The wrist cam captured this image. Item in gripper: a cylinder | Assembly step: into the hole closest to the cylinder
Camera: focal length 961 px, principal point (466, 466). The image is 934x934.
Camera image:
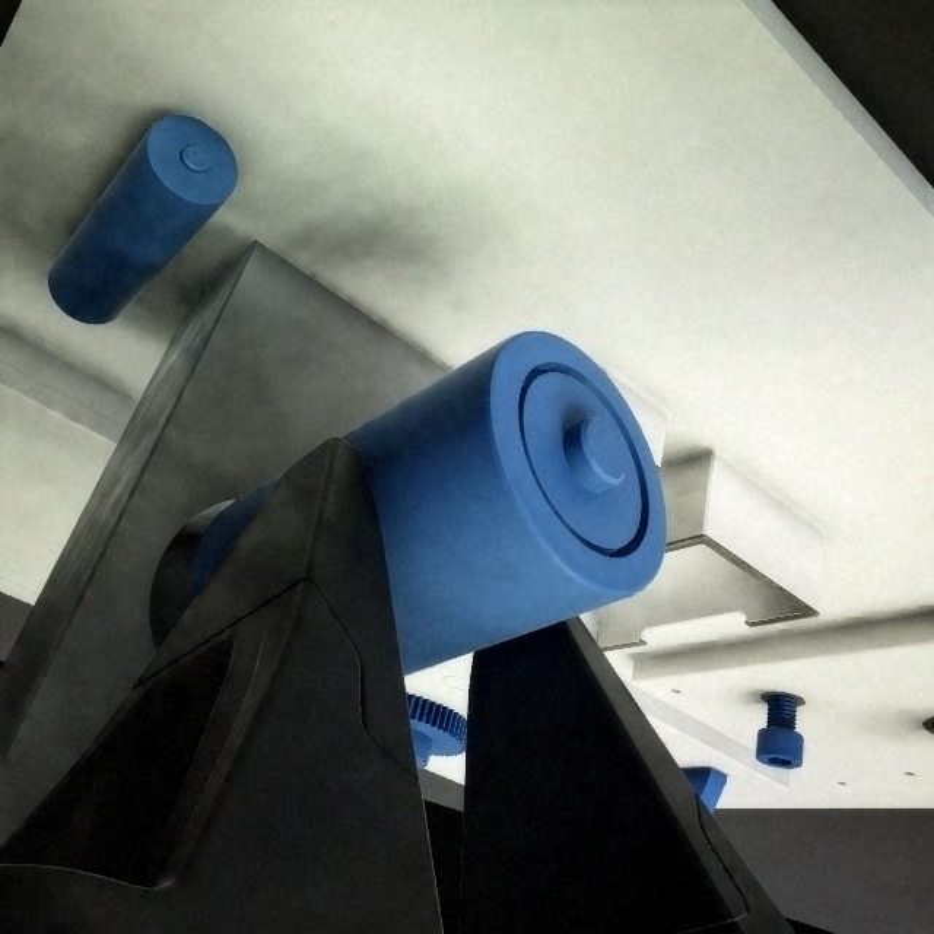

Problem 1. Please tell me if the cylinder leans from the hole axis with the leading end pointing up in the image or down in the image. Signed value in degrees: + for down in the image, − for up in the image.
3
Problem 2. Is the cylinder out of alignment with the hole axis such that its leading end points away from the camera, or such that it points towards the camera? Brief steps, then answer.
If it were straight, the cylinder would be seen about 29° from end-on
It's seen about 41° from end-on
Its tail end leans 41 - 29 = 12° away from the camera, so its leading end points towards the camera
Answer: towards
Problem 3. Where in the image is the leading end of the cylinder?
(284, 599)
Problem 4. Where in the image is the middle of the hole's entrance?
(264, 610)
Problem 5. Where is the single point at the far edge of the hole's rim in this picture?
(357, 574)
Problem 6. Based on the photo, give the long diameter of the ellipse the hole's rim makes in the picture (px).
234 px
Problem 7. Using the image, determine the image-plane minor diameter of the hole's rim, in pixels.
213 px
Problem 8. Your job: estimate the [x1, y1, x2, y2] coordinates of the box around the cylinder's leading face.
[187, 496, 367, 709]
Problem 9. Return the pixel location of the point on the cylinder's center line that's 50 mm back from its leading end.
(535, 481)
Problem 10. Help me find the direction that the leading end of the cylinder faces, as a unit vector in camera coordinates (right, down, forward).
[-0.72, 0.37, 0.59]
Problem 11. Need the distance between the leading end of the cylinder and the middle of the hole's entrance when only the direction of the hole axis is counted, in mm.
7.6 mm
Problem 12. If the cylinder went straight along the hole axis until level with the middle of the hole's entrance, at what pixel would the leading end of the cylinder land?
(262, 608)
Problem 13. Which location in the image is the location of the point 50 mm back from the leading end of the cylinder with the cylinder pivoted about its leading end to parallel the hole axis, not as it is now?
(487, 522)
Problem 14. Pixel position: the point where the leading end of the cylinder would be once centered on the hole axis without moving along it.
(286, 601)
